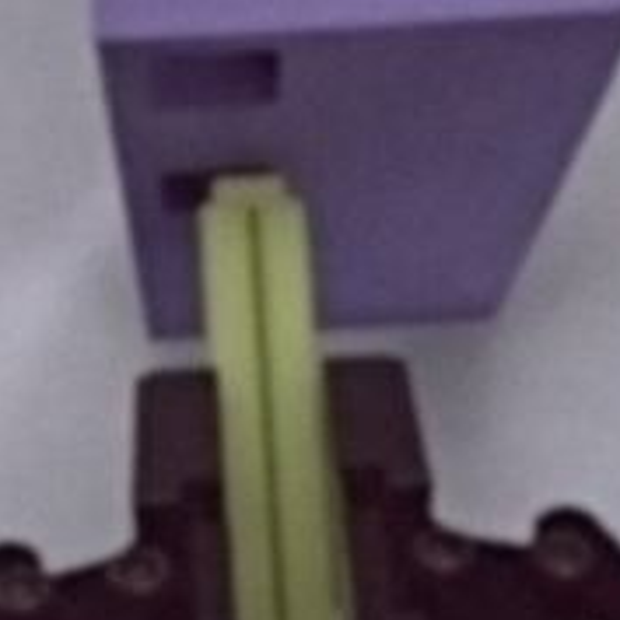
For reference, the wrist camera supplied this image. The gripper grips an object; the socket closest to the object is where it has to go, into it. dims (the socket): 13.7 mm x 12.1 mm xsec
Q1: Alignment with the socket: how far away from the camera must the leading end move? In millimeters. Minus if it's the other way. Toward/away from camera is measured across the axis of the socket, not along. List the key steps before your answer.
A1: Leading end at (247, 188), socket at (216, 190)
Gap along the axis ≈ 2.3 mm
Pushed straight in, it lands at (246, 167)
Its miss has a component of 20.9 px towards the camera
Scale that way ≈ 3.11 px/mm
Offset = 20.9 / 3.11 = 6.7 mm
So: 6.7
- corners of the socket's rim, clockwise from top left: (157, 172), (275, 165), (272, 207), (162, 213)
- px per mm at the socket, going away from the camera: 3.0
